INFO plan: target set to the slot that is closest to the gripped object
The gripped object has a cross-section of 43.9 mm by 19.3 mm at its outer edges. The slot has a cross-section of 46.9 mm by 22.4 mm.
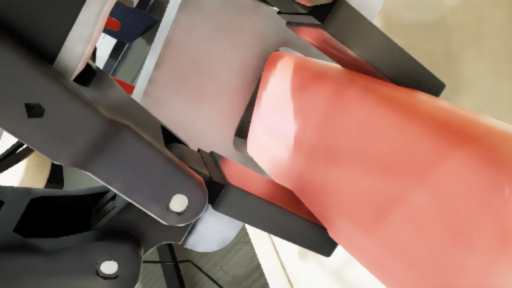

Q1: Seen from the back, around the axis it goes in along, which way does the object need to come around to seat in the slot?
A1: Clockwise
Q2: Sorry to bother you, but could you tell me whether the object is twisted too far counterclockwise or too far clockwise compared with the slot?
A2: Counterclockwise
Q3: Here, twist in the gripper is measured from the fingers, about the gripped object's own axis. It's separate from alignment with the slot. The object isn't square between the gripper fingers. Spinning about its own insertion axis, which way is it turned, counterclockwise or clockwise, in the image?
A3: counterclockwise
